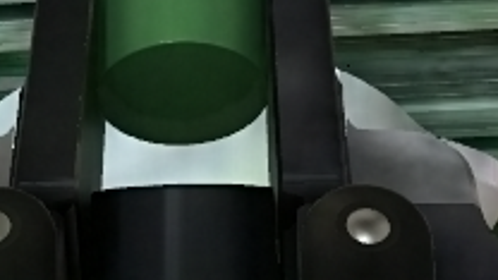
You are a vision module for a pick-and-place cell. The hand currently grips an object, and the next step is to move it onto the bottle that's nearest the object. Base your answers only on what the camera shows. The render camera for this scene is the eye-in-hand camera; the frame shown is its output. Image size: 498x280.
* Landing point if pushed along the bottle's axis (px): [181, 112]
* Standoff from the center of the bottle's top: 11 mm
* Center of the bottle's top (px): [182, 96]

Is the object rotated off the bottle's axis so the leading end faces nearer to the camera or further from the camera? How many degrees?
Nearer, 27°

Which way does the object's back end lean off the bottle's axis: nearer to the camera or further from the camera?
Further
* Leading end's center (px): [185, 193]

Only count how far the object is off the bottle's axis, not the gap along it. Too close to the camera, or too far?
Too far.

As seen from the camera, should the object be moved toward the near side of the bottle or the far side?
near
